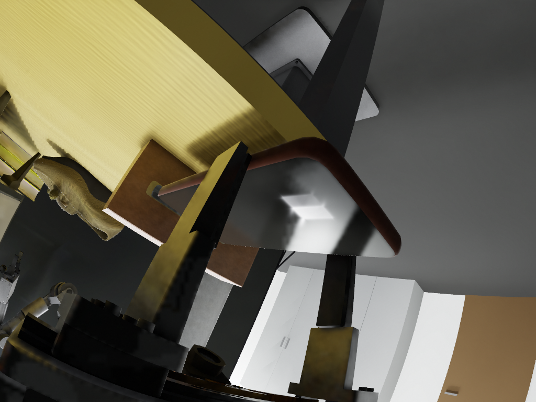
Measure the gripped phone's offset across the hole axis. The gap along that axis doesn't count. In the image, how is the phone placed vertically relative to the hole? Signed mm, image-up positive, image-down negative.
-2.7 mm

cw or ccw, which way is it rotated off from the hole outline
cw

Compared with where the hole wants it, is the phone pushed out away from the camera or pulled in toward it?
Pulled in

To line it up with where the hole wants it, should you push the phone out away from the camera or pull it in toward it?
Push out

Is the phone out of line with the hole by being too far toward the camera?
Yes
